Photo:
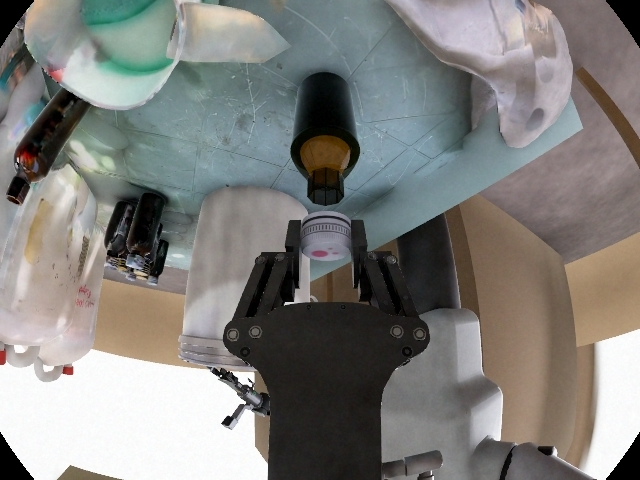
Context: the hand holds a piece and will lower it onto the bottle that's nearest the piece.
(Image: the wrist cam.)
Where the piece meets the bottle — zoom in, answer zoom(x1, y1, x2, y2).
zoom(270, 160, 390, 280)
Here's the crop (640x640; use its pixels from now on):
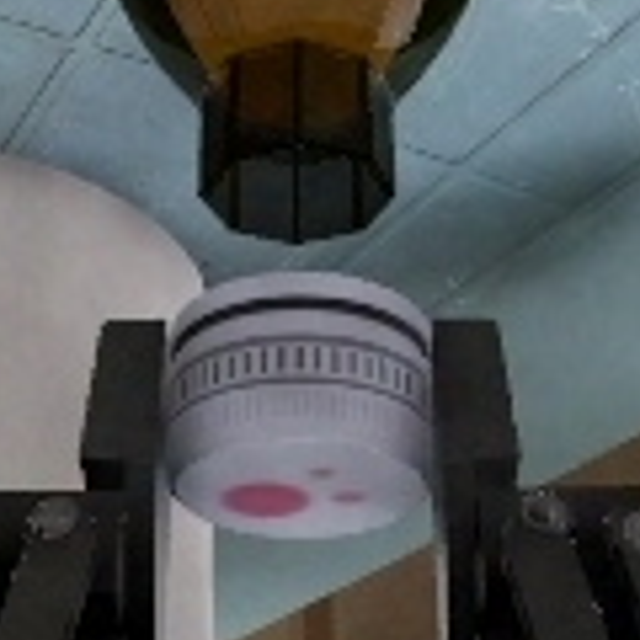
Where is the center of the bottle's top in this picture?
(297, 194)
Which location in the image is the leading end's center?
(300, 340)
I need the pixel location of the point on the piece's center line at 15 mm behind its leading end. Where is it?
(300, 463)
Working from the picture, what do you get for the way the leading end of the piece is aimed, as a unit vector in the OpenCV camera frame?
[0.01, -0.90, 0.43]
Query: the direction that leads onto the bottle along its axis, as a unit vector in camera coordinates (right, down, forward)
[0.00, -0.92, 0.39]
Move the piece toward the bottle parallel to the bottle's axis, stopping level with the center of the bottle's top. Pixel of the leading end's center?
(298, 186)
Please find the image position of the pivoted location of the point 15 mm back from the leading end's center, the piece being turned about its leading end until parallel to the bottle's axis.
(301, 465)
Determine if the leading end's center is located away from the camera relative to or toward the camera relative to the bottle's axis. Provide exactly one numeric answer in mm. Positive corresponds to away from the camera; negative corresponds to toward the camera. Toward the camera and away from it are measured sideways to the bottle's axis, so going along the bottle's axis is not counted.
-1.7
